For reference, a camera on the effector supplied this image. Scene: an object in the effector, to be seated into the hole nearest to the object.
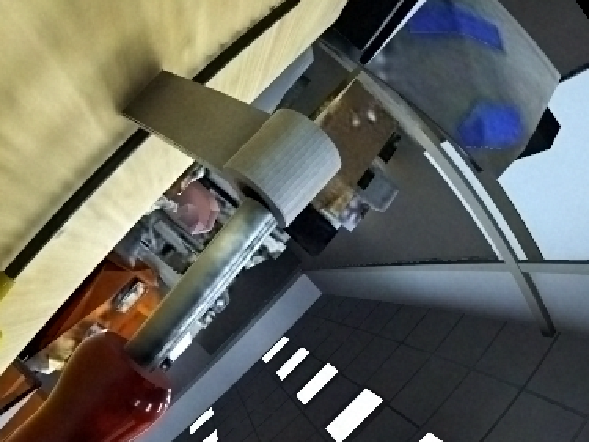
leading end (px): (262, 210)
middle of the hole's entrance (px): (254, 197)
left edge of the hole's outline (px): (237, 182)
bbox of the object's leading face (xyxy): [246, 196, 278, 224]
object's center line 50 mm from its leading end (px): (137, 359)
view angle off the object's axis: 77°
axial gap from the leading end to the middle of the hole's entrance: 0.7 mm
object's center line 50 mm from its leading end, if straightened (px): (127, 350)
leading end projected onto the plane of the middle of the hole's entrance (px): (264, 208)
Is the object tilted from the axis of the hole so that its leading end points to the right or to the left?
left
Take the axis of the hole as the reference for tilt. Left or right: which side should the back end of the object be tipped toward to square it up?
Left
